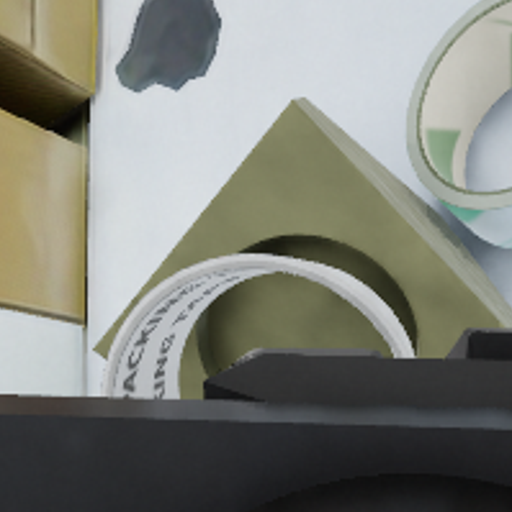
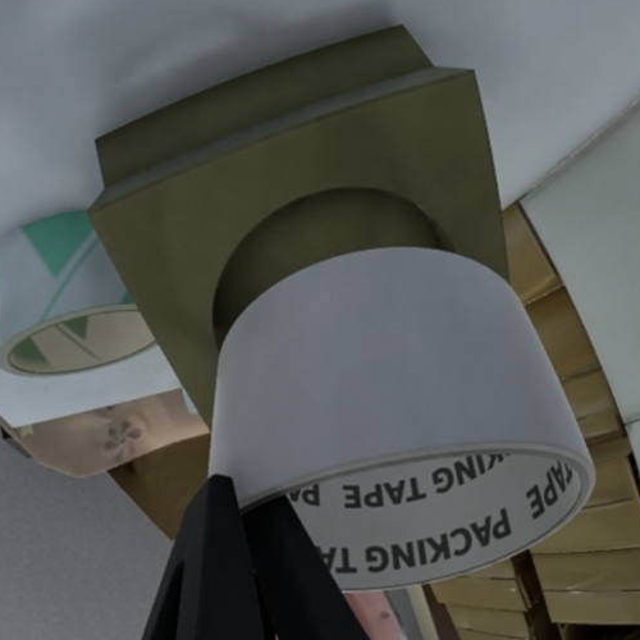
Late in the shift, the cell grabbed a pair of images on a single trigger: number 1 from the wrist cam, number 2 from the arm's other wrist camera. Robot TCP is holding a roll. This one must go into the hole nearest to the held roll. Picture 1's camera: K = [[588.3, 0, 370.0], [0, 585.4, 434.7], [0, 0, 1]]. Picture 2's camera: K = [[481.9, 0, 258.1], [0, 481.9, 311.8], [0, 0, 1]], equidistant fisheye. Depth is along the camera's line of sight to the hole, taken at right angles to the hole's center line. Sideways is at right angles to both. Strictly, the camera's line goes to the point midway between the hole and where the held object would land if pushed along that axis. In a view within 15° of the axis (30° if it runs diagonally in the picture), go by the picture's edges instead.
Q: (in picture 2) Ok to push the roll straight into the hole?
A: Not yet. Tilt the roll's back end 13° to the right and 10° nearer to the camera, pivoting on its leading end. Move the roll 1 mm to the left. Then slide it straight in.
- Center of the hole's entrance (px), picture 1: (307, 348)
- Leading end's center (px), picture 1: (292, 390)
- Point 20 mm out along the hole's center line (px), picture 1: (299, 371)
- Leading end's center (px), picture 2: (377, 376)
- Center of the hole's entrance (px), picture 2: (344, 315)
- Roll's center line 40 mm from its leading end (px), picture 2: (401, 518)
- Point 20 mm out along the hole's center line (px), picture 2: (362, 350)
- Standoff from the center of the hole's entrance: 34 mm
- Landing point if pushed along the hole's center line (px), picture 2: (345, 313)
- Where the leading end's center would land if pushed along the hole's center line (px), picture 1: (307, 350)
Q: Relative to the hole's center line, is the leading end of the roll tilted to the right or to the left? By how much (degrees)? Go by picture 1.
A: Right, 6°
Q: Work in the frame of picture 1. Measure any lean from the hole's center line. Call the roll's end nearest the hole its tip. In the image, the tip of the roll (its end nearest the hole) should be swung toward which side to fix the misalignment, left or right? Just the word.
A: left
